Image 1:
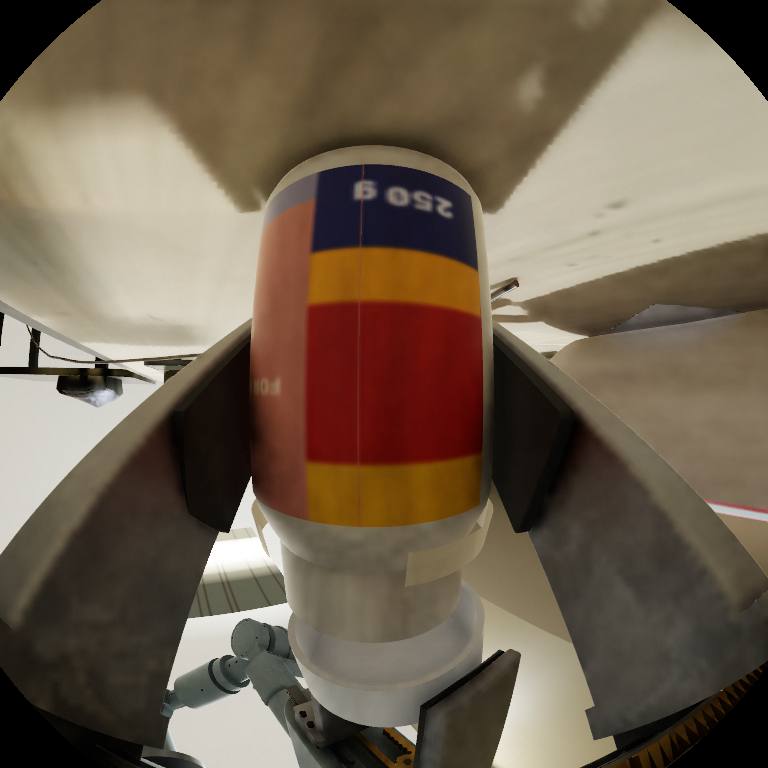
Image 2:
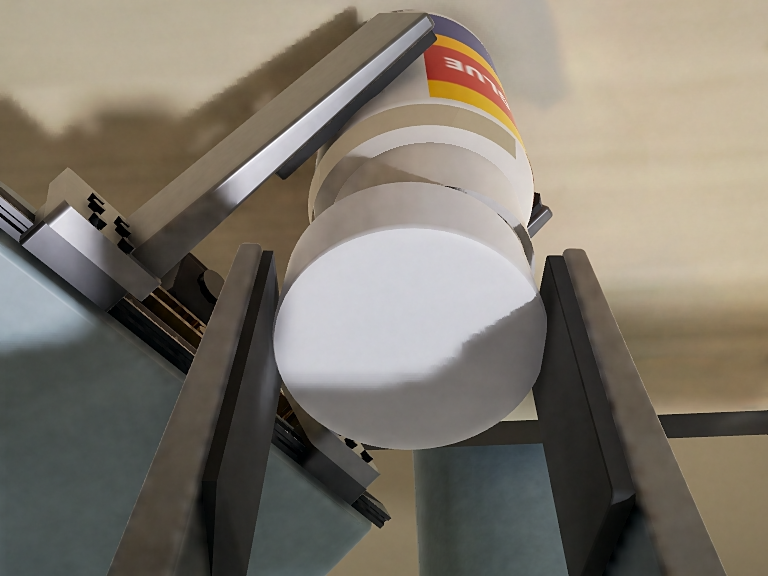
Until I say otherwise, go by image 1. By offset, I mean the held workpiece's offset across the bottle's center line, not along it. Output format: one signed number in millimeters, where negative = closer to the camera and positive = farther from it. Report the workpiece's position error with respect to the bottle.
-4.2

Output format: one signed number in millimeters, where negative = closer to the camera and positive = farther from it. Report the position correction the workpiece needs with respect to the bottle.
4.2

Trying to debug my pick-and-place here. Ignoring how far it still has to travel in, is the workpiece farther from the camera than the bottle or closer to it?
Closer

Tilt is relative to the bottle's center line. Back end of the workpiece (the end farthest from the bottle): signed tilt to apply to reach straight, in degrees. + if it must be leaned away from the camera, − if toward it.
-4.7°

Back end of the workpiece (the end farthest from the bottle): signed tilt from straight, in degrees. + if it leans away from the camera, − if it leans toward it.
4.7°

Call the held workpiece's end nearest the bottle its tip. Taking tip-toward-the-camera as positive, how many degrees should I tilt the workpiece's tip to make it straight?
-4.7 degrees

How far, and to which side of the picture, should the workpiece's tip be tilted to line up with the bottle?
6.7° to the right

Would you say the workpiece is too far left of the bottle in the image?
No

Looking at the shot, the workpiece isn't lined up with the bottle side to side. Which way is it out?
Right
